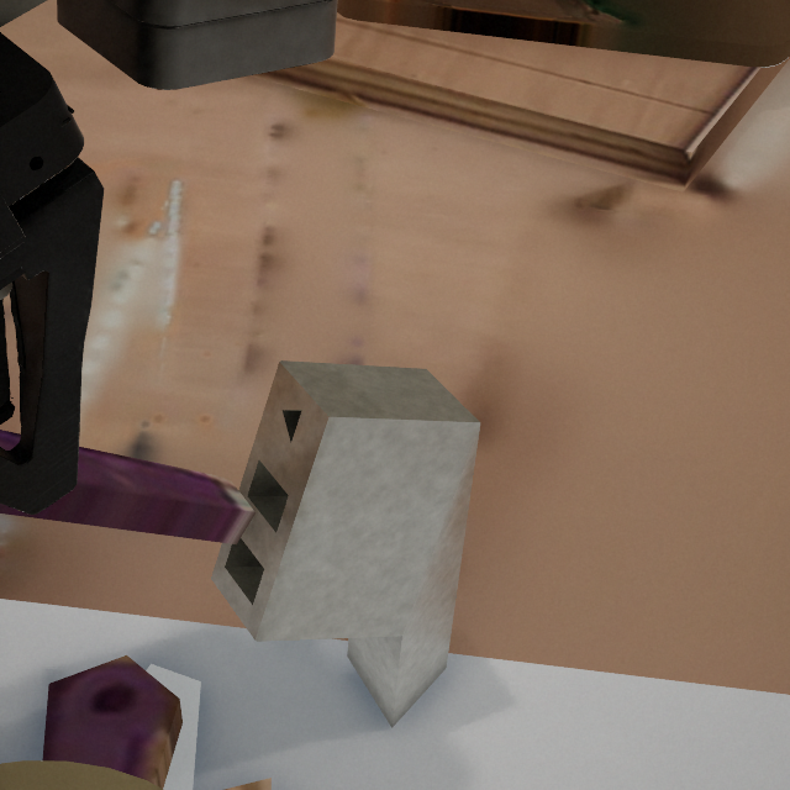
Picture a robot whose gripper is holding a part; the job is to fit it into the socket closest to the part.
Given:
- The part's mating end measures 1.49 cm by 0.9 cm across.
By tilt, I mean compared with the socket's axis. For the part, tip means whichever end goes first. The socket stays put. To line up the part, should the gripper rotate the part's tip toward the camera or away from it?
Rotate the tip 13.0° toward the camera.
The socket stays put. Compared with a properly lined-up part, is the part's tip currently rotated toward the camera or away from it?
The tip is rotated 13.0° away from the camera.
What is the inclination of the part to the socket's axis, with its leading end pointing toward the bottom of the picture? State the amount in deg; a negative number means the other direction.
7.2
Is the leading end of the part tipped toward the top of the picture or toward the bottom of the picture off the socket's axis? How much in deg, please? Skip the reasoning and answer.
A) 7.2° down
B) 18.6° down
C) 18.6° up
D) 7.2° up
A
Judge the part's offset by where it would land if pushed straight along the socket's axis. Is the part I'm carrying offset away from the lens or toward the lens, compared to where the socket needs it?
It's offset away from the lens.
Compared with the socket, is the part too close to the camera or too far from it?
Too far
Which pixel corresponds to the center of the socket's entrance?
(267, 495)
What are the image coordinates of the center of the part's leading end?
(234, 511)
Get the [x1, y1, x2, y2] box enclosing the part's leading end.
[210, 478, 258, 545]
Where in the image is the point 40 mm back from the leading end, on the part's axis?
(96, 487)
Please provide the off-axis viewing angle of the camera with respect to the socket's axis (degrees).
59.8°
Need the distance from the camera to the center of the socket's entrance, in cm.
43.7 cm
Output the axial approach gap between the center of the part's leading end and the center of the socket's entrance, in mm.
6.3 mm
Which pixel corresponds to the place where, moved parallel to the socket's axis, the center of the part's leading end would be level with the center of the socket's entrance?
(258, 511)
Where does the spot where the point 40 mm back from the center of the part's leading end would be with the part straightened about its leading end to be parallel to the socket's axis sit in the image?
(72, 510)
